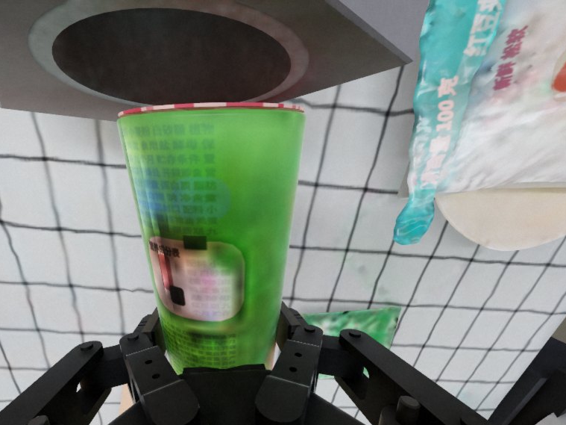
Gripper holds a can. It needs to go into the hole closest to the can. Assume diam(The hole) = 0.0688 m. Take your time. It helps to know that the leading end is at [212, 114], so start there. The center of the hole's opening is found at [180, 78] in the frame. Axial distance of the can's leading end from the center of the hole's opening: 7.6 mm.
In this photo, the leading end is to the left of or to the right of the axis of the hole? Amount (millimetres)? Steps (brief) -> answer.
Leading end at [212, 114], hole at [180, 78]
Gap along the axis ≈ 7.6 mm
Pushed straight in, it lands at [211, 88]
Its miss has a component of 30.9 px to the right
Scale that way ≈ 2.96 px/mm
Offset = 30.9 / 2.96 = 10.4 mm
Answer: Right, 10.4 mm
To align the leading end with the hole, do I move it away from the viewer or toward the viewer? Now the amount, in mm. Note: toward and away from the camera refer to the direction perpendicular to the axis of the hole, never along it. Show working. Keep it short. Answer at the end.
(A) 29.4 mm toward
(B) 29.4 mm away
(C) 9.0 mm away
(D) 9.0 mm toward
Leading end at [212, 114], hole at [180, 78]
Gap along the axis ≈ 7.6 mm
Pushed straight in, it lands at [211, 88]
Its miss has a component of 9.7 px away from the viewer
Scale that way ≈ 1.08 px/mm
Offset = 9.7 / 1.08 = 9.0 mm
Answer: D
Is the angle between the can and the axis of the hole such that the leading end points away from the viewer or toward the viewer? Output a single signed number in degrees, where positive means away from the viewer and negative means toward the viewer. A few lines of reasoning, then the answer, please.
If it were straight, the can would be seen about 79° from end-on
It's seen about 86° from end-on
Its back end leans 86 - 79 = 7° away from the viewer, so its leading end points toward the viewer
Answer: -7
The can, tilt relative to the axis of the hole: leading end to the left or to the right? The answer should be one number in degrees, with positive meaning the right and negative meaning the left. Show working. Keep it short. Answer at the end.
Leading end at [212, 114]
50 mm back along its center line: [217, 241]
If it were straight, that would be at [216, 246]
The difference has a component of 2.3 px to the right
At about 2.11 px/mm, that's 2.3 / 2.11 = 1.1 mm
Its back end leans asin(1.1 / 50) = 1° that way, so its leading end points to the left
Answer: -1
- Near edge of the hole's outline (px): [165, 7]
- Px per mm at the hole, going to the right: 3.2
